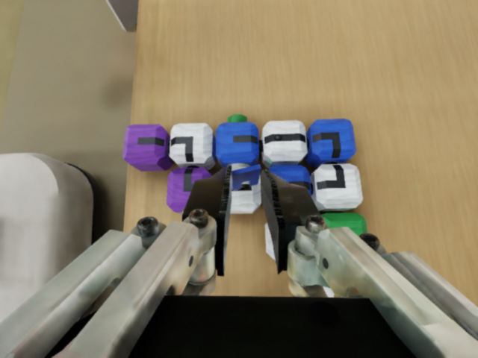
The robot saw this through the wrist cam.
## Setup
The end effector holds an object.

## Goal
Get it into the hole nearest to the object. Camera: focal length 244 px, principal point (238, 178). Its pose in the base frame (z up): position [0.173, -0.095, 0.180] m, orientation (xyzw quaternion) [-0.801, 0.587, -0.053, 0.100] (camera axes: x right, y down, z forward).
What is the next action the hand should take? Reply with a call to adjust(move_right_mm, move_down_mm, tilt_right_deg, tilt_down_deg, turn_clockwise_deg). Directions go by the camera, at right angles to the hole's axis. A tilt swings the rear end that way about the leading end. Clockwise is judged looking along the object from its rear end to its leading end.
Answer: adjust(-4.2, -0.6, -3, 13, 16)

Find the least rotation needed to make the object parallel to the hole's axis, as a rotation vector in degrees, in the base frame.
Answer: [1, -14, 0]

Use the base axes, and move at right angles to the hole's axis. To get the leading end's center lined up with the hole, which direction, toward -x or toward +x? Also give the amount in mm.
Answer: -x, 1 mm

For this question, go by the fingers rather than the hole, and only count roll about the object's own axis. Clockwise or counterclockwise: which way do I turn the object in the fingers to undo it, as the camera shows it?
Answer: clockwise

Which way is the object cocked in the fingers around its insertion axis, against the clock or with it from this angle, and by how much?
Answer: Against the clock, 18°

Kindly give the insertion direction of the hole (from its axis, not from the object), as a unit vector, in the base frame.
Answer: [0.00, 0.00, -1.00]

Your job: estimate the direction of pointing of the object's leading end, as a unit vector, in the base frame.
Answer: [-0.23, -0.02, -0.97]

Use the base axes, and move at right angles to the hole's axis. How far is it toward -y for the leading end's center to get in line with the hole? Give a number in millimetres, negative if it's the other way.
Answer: -4
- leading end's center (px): (244, 187)
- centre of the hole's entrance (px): (238, 187)
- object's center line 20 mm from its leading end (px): (246, 171)
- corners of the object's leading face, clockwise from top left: (232, 188), (255, 182), (256, 185), (233, 191)
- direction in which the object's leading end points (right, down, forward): [-0.02, 0.44, 0.90]
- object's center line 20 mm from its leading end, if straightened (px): (244, 179)
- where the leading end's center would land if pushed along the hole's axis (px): (244, 188)
